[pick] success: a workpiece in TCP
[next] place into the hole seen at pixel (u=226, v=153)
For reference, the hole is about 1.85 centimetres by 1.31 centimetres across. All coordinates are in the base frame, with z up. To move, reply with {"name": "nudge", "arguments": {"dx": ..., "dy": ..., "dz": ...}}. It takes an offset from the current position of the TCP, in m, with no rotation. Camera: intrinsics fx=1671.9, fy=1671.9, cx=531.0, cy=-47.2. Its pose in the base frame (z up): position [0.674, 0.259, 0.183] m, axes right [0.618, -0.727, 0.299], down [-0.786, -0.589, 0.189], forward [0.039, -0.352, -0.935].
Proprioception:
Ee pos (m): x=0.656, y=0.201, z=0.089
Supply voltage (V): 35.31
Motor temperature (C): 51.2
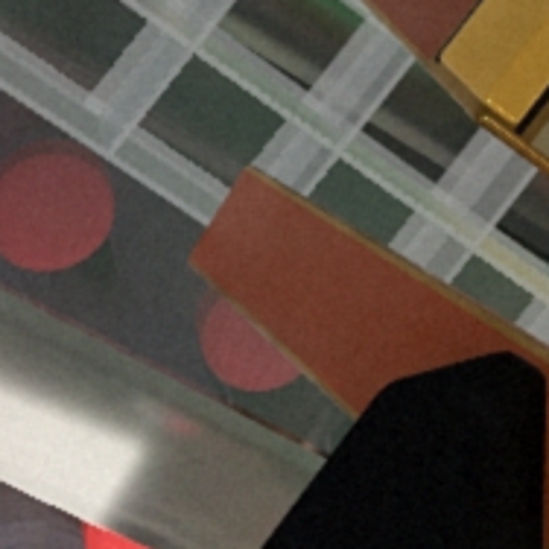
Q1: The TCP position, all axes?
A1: x=0.656, y=0.201, z=0.089
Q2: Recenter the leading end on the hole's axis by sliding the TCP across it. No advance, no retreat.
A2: {"name": "nudge", "arguments": {"dx": 0.003, "dy": 0.008, "dz": 0.000}}
